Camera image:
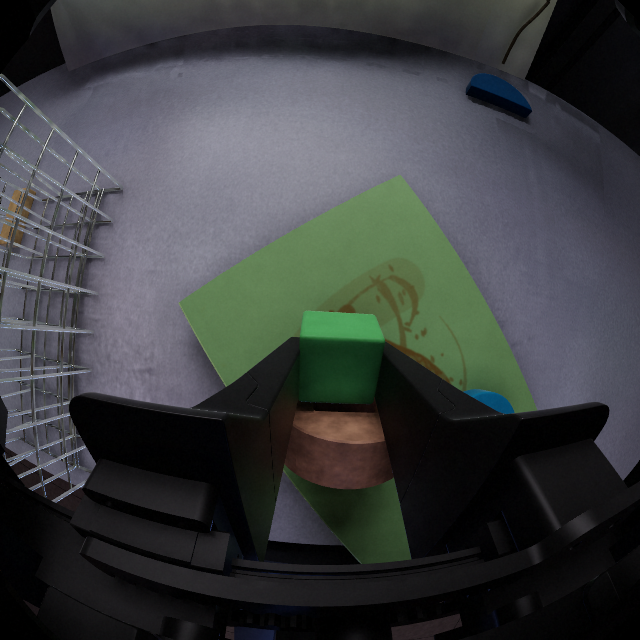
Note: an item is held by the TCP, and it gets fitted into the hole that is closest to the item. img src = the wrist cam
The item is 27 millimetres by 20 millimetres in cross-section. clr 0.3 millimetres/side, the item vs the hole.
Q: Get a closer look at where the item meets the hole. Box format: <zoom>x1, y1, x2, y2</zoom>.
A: <zoom>200, 250, 390, 440</zoom>
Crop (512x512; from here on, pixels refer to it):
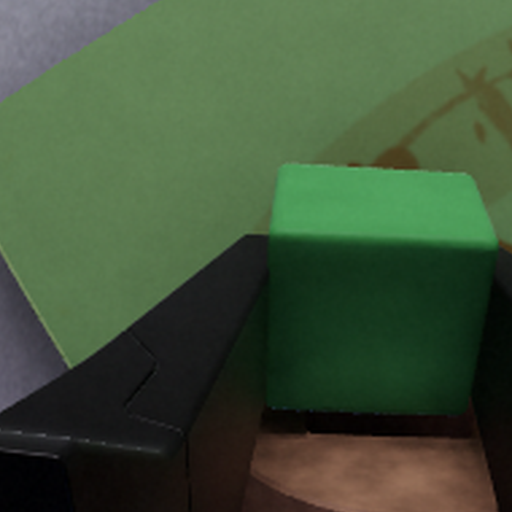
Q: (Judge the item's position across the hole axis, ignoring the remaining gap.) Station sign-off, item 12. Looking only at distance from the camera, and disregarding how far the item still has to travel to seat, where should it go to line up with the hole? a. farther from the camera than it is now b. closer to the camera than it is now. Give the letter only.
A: a
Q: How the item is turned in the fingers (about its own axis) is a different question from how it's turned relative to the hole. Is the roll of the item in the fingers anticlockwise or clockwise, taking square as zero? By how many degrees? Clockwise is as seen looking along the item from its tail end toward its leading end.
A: Clockwise, 0.6°
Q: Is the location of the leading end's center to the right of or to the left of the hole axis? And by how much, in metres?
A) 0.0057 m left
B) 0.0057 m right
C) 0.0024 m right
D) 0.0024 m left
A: A
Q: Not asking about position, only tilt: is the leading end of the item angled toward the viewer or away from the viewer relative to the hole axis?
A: Away
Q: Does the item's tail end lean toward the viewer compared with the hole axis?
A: Yes
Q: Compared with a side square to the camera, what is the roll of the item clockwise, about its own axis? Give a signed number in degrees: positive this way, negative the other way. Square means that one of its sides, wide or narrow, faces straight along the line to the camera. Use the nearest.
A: -6.0
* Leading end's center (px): (363, 370)
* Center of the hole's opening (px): (400, 401)
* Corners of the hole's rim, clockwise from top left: (306, 365), (479, 372), (505, 438), (305, 433)
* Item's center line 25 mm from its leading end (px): (380, 211)
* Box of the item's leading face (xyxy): [262, 325, 467, 419]
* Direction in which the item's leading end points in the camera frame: [-0.06, 0.91, 0.42]
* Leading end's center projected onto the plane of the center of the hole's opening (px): (360, 408)
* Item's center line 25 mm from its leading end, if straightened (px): (378, 198)
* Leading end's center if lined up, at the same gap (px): (404, 363)
